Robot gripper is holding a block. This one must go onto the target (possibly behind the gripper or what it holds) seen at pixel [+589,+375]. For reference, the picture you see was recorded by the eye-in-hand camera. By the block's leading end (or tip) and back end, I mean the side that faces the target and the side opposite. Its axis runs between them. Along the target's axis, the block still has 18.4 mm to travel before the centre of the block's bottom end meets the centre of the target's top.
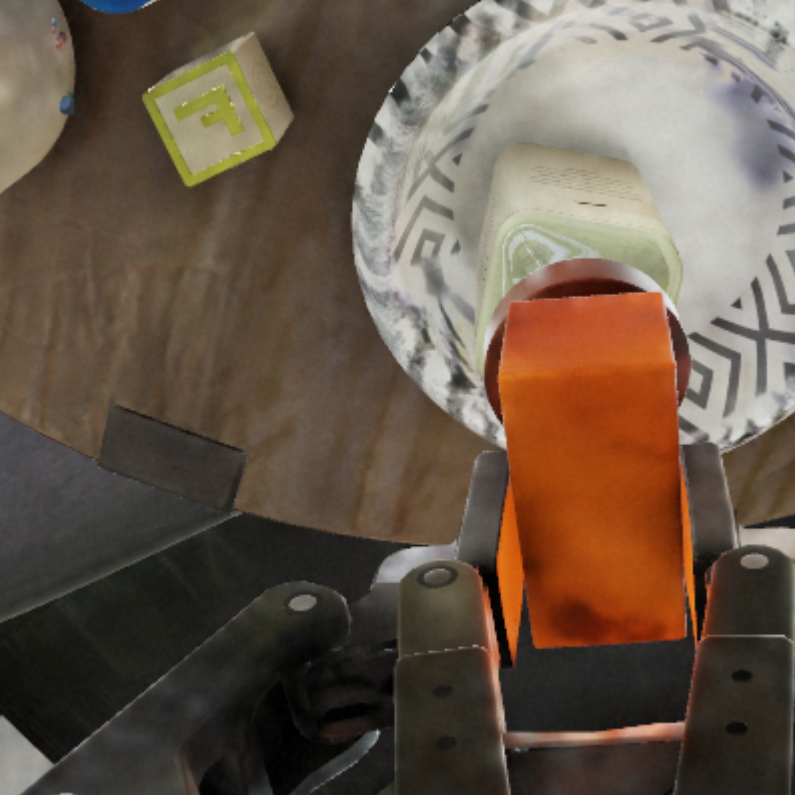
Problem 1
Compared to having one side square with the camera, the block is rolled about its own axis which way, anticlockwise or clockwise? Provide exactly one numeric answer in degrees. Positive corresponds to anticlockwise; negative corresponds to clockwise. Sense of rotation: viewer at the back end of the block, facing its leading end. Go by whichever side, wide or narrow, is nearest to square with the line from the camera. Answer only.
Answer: 3
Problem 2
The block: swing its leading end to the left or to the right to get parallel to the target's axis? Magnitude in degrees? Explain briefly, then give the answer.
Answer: Leading end at (596, 432)
20 mm back along its center line: (598, 491)
If it were straight, that would be at (608, 489)
The difference has a component of 10.2 px to the left
At about 5.64 px/mm, that's 10.2 / 5.64 = 1.8 mm
Its back end leans asin(1.8 / 20) = 5° that way, so its leading end points to the right
Final answer: left, 5°
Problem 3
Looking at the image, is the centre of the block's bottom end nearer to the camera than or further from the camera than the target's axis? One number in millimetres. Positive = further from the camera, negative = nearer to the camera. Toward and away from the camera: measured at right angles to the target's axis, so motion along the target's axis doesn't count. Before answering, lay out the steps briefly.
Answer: Leading end at (596, 432), target at (589, 375)
Gap along the axis ≈ 18.4 mm
Pushed straight on, it lands at (587, 388)
Its miss has a component of 12.9 px further from the camera
Scale that way ≈ 4.21 px/mm
Offset = 12.9 / 4.21 = 3.1 mm
Final answer: 3.1
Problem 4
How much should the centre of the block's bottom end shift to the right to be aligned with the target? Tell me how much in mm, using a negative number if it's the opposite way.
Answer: 0.9
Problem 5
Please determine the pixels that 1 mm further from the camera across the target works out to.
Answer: 4.2
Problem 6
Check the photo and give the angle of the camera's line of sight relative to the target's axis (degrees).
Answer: 28°
